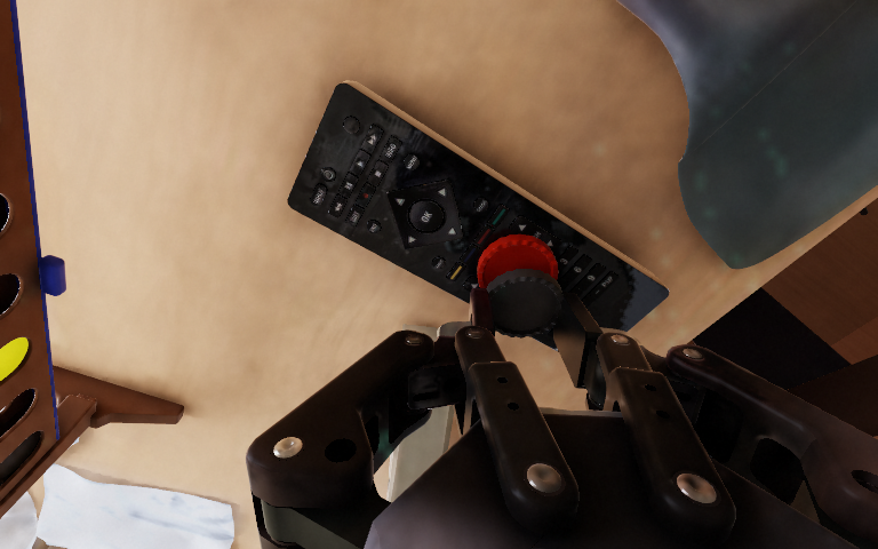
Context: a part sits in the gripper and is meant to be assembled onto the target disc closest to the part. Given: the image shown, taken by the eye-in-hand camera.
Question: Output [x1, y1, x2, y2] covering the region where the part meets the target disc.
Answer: [450, 210, 610, 370]
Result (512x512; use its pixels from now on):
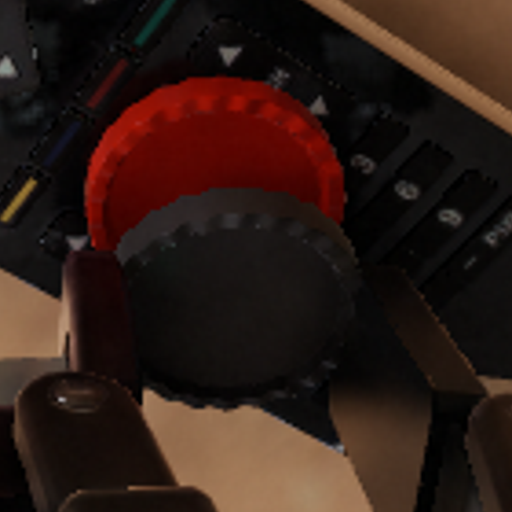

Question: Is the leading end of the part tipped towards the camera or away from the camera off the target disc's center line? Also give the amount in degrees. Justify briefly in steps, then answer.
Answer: Leading end at (227, 286)
10 mm back along its center line: (236, 339)
If it were straight, that would be at (238, 334)
The difference has a component of 5.2 px away from the camera
At about 6.43 px/mm, that's 5.2 / 6.43 = 0.8 mm
Its tail end leans asin(0.8 / 10) = 5° that way, so its leading end points towards the camera
Final answer: Towards, 5°

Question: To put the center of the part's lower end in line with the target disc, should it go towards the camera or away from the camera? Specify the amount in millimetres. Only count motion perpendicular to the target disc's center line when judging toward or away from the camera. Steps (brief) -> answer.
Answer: Leading end at (227, 286), target disc at (215, 212)
Gap along the axis ≈ 3.9 mm
Pushed straight on, it lands at (223, 269)
Its miss has a component of 58.3 px away from the camera
Scale that way ≈ 6.37 px/mm
Offset = 58.3 / 6.37 = 9.2 mm
Final answer: Towards, 9.2 mm

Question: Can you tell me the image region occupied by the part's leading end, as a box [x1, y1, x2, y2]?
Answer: [100, 184, 358, 378]

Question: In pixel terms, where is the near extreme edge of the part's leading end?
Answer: (204, 186)

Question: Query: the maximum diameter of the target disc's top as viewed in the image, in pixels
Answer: 260 px

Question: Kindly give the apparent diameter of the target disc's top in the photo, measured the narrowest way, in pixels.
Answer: 215 px

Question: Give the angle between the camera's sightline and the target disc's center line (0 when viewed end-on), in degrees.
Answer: 33°
